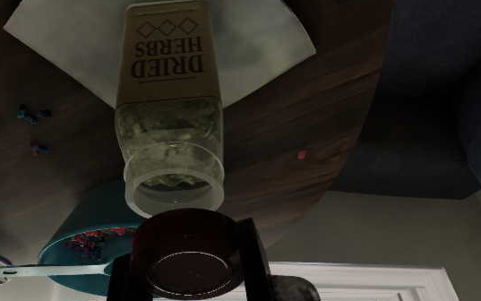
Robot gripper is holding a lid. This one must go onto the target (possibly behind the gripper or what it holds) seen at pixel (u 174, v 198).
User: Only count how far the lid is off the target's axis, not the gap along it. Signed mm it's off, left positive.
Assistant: -5.0 mm
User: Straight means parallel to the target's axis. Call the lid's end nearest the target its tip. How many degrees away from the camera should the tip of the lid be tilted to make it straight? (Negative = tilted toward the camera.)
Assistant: -12°
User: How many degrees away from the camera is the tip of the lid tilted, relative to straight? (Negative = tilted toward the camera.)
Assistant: 12°
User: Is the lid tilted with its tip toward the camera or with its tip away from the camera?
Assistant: It's tilted 12° with its tip away from the camera.
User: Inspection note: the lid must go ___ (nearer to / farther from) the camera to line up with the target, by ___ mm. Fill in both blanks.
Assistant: Nearer to, 12.4 mm
